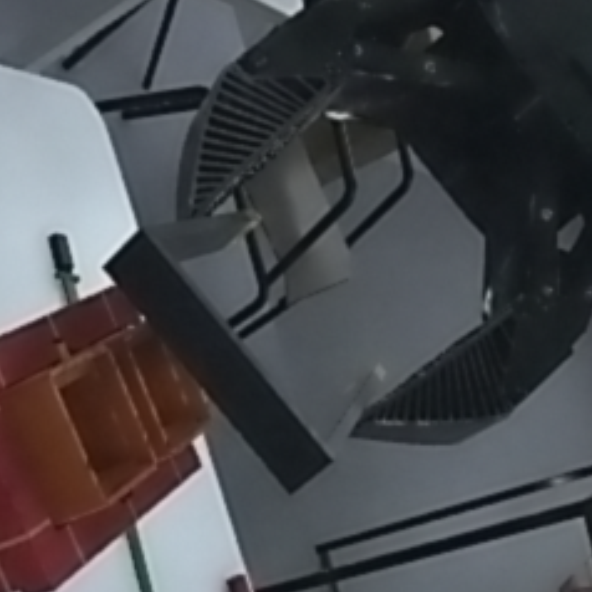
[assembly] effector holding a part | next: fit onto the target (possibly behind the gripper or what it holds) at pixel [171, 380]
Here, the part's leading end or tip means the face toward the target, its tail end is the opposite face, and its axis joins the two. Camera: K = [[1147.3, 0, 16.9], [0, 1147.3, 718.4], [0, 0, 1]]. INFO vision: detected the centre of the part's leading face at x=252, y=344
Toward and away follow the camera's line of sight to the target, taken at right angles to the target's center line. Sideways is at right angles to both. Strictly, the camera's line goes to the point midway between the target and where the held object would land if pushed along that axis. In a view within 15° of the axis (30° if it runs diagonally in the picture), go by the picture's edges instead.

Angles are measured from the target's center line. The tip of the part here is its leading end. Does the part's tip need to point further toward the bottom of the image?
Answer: No
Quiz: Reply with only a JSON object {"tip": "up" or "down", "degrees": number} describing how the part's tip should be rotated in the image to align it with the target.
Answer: {"tip": "up", "degrees": 18.9}
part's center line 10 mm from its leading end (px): x=277, y=321
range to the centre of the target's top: 40.0 cm
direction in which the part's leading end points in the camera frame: [-0.67, 0.52, 0.53]
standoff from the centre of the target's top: 3.05 cm
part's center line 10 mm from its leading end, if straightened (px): x=281, y=331
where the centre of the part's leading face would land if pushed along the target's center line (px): x=170, y=379
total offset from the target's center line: 0.06 cm
